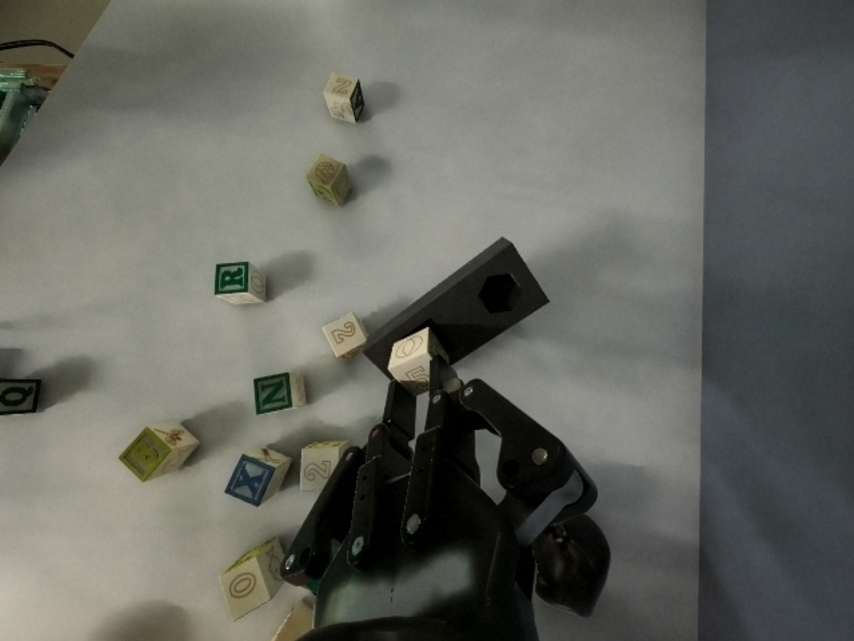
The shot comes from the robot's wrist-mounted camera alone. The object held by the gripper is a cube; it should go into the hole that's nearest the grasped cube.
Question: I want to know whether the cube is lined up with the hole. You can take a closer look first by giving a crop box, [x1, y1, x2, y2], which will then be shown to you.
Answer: [340, 270, 480, 410]
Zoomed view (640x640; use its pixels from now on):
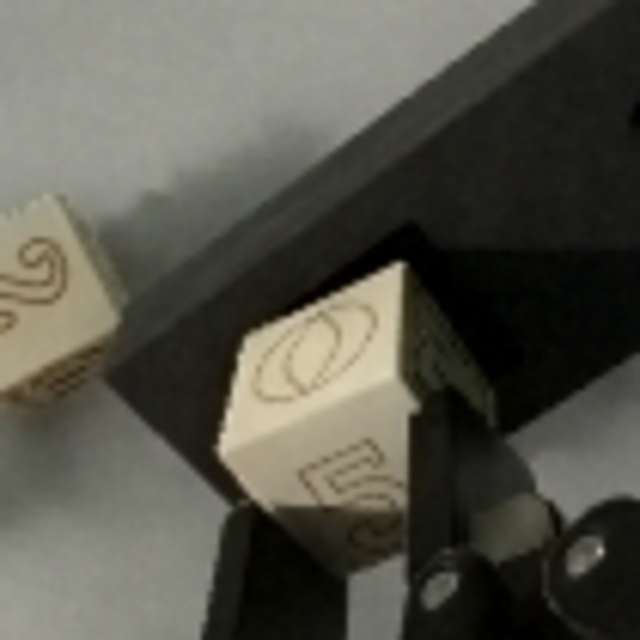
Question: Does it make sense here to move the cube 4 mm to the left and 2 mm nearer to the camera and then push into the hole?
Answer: No. That move goes the wrong way. Swing the cube's back end 3 deg to the right and 5 deg nearer to the camera, pivoting on its leading end. Twist it 8 deg anticlockwise, as seen from its back end. Move the cube 4 mm to the right and 2 mm nearer to the camera. Then push it straight in.
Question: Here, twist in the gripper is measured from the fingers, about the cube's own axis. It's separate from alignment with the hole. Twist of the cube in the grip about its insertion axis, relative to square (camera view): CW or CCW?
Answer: CW
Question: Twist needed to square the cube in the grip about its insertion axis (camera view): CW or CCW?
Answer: CCW
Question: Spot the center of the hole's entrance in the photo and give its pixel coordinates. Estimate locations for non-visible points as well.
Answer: [392, 344]
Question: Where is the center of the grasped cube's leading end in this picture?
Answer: [370, 364]
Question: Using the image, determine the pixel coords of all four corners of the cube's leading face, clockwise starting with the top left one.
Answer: [242, 335], [406, 256], [496, 393], [338, 463]
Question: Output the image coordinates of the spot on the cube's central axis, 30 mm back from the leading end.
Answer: [359, 485]
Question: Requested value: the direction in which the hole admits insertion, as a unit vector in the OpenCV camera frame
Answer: [-0.01, -0.41, 0.91]
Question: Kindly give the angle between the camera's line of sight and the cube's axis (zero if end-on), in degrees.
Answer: 35 deg
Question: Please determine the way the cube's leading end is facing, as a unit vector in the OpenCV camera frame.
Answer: [0.04, -0.49, 0.87]
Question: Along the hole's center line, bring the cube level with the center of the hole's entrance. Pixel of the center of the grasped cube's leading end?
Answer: [370, 355]
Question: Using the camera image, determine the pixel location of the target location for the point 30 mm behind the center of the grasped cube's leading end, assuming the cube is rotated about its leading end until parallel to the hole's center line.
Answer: [369, 470]
